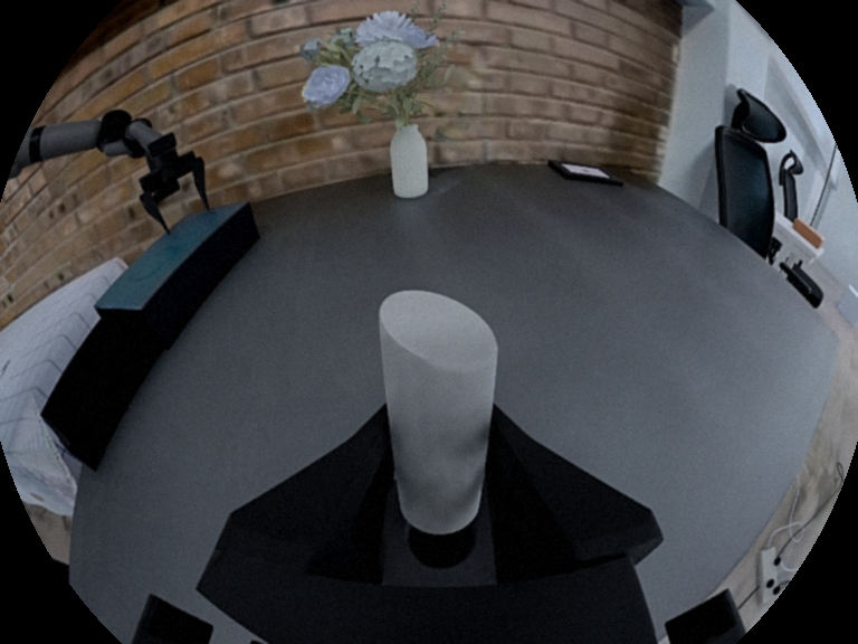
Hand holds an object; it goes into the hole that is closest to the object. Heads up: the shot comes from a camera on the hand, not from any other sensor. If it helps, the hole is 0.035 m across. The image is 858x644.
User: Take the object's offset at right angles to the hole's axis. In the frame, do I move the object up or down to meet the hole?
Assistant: down

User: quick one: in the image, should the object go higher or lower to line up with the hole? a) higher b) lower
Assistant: b

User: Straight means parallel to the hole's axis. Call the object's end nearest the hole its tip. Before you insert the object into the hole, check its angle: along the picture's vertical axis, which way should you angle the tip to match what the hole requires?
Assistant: Up

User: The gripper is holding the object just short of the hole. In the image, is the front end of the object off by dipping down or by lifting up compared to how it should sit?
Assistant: down

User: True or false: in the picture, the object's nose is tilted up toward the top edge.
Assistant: False
